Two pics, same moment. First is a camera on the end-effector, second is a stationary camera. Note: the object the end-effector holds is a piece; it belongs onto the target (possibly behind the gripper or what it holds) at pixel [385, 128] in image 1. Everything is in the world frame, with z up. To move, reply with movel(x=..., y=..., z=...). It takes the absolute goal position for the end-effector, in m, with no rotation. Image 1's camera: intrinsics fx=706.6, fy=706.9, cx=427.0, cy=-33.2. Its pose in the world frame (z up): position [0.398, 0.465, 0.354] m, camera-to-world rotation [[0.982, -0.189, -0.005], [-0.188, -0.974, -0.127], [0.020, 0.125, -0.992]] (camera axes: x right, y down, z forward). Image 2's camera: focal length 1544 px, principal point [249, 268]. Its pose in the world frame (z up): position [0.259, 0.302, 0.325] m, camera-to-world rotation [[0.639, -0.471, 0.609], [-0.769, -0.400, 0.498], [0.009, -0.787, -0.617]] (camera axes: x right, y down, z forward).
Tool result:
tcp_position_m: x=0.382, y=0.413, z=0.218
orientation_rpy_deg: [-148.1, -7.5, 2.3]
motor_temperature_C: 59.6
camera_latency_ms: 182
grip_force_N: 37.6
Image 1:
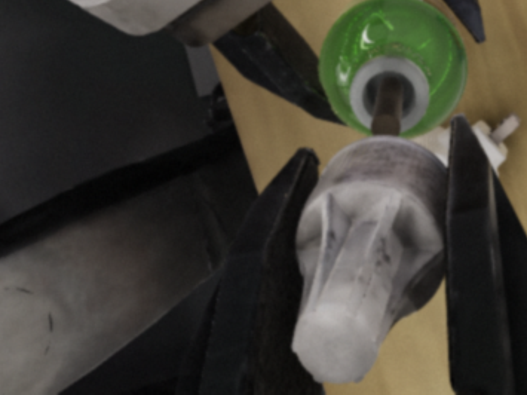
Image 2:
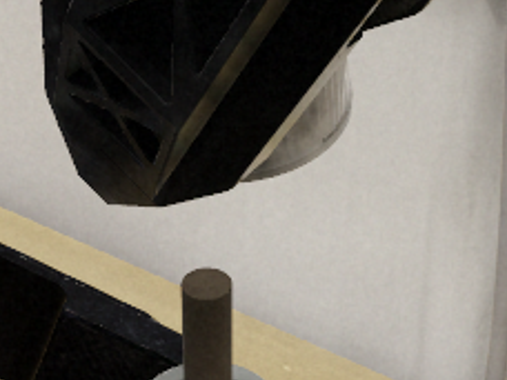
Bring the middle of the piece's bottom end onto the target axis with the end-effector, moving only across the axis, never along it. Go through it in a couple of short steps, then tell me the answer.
Now at x=0.382, y=0.413, z=0.218
Move by x=-0.001, y=0.005, z=0.000
x: 0.382 - 0.001 = 0.381
y: 0.413 + 0.005 = 0.418
z: 0.218 + 0.000 = 0.218
Answer: movel(x=0.381, y=0.418, z=0.218)
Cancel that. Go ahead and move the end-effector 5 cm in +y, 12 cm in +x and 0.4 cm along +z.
movel(x=0.502, y=0.463, z=0.222)
